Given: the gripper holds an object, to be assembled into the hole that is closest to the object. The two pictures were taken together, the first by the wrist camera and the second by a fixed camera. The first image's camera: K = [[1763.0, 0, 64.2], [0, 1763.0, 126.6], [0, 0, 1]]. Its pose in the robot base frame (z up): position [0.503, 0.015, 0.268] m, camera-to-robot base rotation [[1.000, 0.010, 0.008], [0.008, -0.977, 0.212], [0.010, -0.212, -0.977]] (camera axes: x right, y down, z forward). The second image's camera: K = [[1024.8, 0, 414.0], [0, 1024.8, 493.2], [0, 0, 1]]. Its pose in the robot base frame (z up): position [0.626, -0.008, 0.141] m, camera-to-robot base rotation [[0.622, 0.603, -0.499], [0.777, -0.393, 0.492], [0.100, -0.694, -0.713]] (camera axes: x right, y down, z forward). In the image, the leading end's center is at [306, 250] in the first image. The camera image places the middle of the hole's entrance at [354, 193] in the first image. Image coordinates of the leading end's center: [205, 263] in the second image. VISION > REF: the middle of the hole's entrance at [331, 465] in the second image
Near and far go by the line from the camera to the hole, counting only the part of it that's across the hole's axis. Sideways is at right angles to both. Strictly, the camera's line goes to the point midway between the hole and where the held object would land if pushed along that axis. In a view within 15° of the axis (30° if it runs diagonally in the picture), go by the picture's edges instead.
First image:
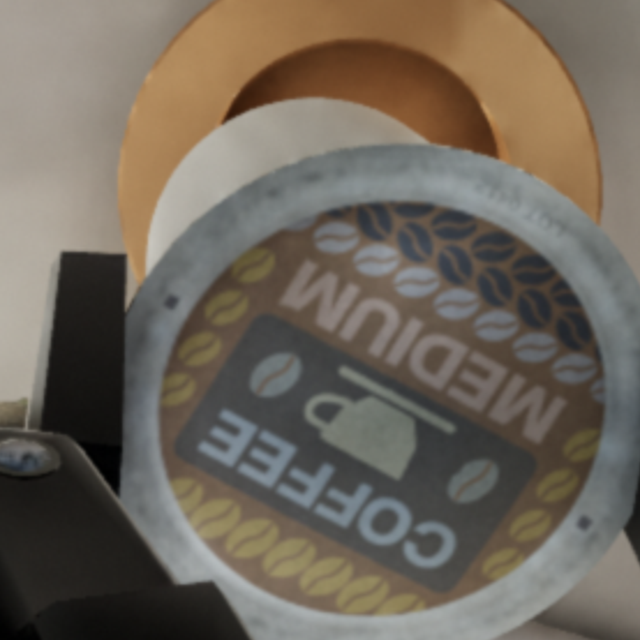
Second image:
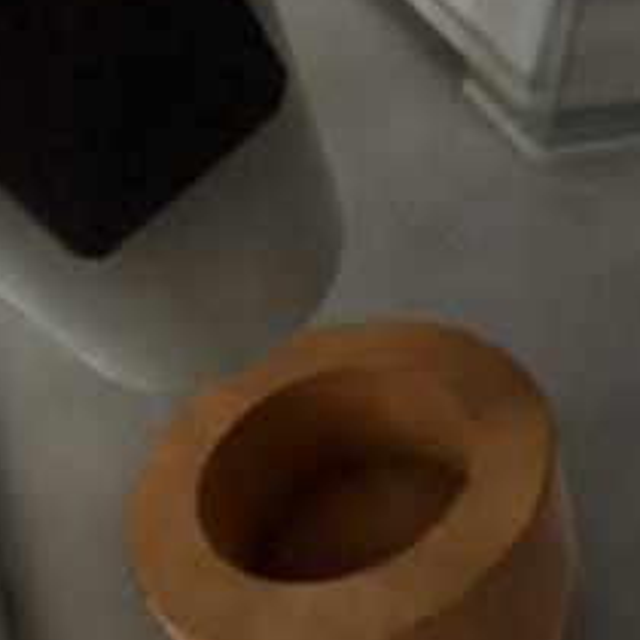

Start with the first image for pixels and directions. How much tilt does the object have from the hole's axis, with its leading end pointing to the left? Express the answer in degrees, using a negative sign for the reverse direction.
10
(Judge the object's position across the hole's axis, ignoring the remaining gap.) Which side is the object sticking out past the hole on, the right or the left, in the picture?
left
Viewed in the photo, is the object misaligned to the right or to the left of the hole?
Left
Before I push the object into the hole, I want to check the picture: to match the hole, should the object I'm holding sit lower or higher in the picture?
higher
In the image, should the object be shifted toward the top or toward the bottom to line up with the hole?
Toward the top
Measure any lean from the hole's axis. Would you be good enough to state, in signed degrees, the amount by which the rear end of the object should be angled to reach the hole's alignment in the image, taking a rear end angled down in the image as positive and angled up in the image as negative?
-10°
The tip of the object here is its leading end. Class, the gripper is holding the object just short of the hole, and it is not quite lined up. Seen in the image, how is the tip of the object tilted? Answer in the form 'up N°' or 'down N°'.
up 10°
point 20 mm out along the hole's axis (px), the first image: [355, 213]
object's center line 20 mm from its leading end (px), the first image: [336, 314]
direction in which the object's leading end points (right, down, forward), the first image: [-0.02, -0.26, 0.97]
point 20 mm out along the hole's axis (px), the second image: [286, 363]
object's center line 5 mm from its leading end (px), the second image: [187, 237]
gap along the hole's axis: 35.1 mm
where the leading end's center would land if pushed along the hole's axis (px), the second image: [297, 456]
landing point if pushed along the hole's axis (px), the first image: [312, 211]
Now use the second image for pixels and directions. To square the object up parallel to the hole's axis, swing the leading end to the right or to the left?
left
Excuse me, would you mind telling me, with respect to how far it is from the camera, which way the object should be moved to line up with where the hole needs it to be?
Nearer the camera
